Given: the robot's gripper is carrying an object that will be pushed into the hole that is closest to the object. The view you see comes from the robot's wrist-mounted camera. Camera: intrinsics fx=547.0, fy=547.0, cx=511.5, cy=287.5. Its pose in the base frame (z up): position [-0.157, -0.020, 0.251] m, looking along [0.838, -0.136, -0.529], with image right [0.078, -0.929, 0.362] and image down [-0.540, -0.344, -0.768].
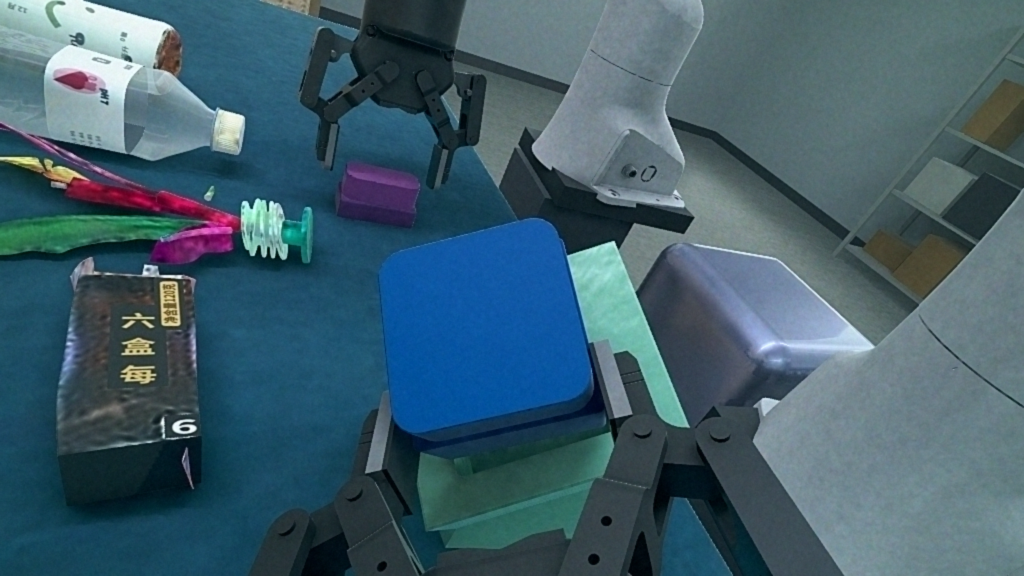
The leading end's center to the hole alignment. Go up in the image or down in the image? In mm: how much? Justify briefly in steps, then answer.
Leading end at (510, 364), hole at (515, 374)
Gap along the axis ≈ 6.5 mm
Pushed straight in, it lands at (512, 368)
Its miss has a component of 7.1 px up in the image
Scale that way ≈ 2.31 px/mm
Offset = 7.1 / 2.31 = 3.1 mm
=> 3.1 mm down

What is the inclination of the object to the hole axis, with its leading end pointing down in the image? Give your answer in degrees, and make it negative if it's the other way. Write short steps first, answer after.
Leading end at (510, 364)
50 mm back along its center line: (484, 329)
If it were straight, that would be at (486, 326)
The difference has a component of 2.7 px down in the image
At about 2.86 px/mm, that's 2.7 / 2.86 = 0.9 mm
Its back end leans asin(0.9 / 50) = 1° that way, so its leading end points up in the image
=> -1

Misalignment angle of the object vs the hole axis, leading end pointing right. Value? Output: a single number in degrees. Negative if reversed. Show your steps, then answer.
Leading end at (510, 364)
50 mm back along its center line: (484, 329)
If it were straight, that would be at (486, 326)
The difference has a component of 2.4 px left
At about 2.96 px/mm, that's 2.4 / 2.96 = 0.8 mm
Its back end leans asin(0.8 / 50) = 1° that way, so its leading end points right
=> 1

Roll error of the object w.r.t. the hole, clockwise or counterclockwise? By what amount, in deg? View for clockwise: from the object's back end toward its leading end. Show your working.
Across its leading end, its midline runs from (435, 381) to (587, 346)
Matched to the hole, that would run from (436, 387) to (585, 340)
So it's rolled about 5° clockwise
=> 5° clockwise

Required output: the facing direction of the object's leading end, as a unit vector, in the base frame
[0.59, -0.41, -0.70]

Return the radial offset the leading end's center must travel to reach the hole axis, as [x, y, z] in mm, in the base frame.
[-2.5, -1.9, -0.9]

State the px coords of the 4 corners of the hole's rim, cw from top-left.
(424, 327), (567, 282), (618, 429), (458, 478)

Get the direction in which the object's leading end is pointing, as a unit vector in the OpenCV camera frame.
[0.17, 0.36, 0.92]
